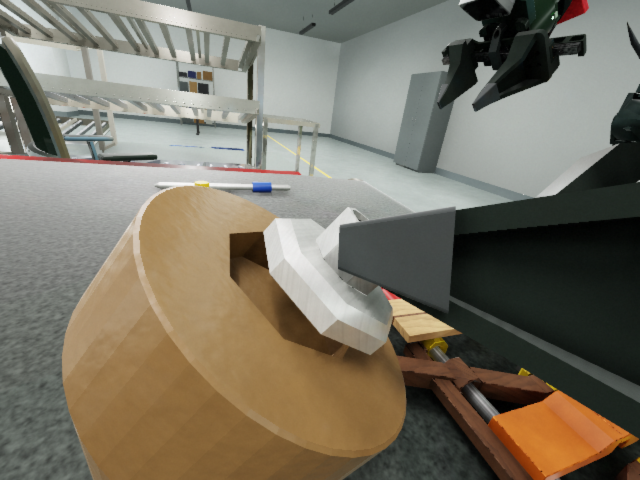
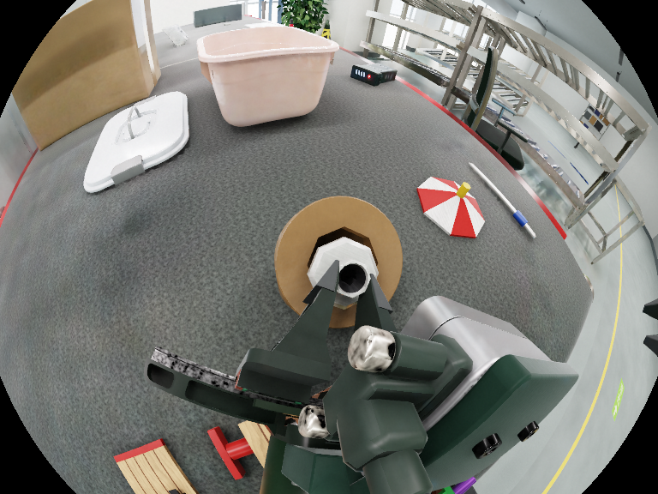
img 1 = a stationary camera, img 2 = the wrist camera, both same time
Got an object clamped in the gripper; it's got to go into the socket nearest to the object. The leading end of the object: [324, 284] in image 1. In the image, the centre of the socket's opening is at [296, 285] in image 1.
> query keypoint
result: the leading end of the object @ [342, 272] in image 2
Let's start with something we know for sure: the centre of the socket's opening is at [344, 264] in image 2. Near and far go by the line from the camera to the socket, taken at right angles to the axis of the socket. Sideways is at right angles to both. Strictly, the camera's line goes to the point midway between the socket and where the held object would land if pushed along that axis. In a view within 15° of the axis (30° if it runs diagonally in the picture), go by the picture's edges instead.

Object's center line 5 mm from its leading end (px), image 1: [334, 273]
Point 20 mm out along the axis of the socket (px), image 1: [336, 243]
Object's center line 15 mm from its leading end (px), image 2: [349, 276]
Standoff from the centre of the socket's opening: 8 mm
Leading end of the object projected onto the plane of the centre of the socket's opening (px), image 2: [339, 271]
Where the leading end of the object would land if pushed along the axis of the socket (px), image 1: [307, 300]

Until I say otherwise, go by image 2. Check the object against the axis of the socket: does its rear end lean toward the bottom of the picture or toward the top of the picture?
Down

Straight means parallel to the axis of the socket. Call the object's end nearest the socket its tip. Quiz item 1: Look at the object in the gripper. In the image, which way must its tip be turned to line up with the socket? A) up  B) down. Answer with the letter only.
B

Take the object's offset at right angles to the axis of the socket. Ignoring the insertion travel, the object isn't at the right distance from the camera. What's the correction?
Move it farther from the camera.

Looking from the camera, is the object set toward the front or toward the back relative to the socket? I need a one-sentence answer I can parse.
It is set toward the front.

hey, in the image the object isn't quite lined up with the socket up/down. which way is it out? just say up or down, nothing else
down

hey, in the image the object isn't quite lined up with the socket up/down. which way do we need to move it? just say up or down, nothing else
up

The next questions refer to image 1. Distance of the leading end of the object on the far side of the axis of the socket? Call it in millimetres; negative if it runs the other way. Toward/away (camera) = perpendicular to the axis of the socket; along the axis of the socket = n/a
-2
